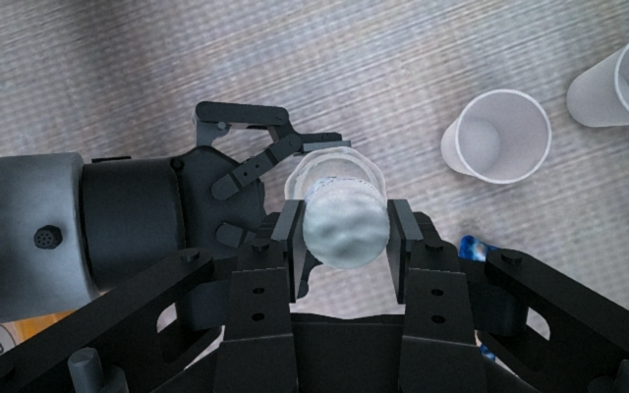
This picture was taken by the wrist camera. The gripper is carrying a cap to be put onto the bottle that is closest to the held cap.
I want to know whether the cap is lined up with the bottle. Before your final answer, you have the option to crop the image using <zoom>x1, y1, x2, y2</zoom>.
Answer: <zoom>280, 150, 420, 290</zoom>
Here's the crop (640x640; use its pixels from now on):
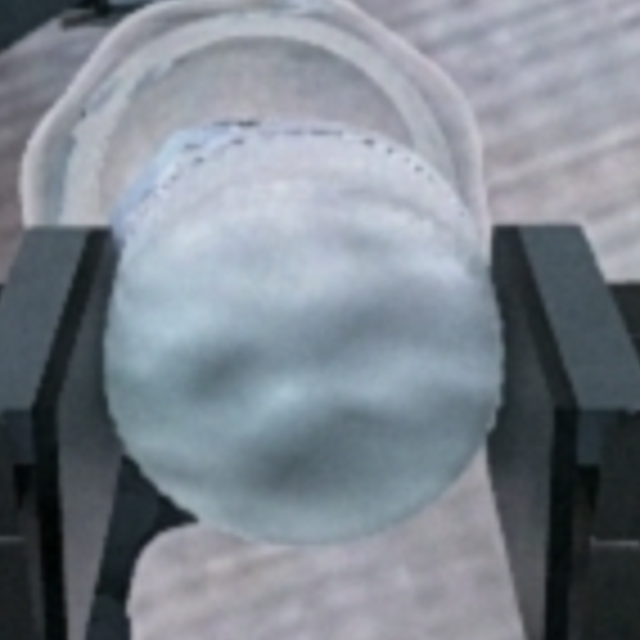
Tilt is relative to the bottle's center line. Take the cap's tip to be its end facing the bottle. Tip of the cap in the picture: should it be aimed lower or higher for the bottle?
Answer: lower
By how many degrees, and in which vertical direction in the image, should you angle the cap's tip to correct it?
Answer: 19° down
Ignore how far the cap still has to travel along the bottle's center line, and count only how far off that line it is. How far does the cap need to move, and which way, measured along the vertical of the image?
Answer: 2.4 mm toward the top
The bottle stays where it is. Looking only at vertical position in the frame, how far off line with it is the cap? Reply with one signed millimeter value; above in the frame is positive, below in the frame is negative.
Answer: -2.4 mm
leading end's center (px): (301, 292)
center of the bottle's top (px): (246, 259)
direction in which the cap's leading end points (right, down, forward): [0.07, -0.36, 0.93]
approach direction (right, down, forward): [0.06, -0.03, 1.00]
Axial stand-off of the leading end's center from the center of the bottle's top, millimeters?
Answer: Hard to tell when looking along the axis: probably 5 to 24 mm. A side view would help.
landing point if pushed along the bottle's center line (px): (300, 285)
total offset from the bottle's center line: 5.4 mm
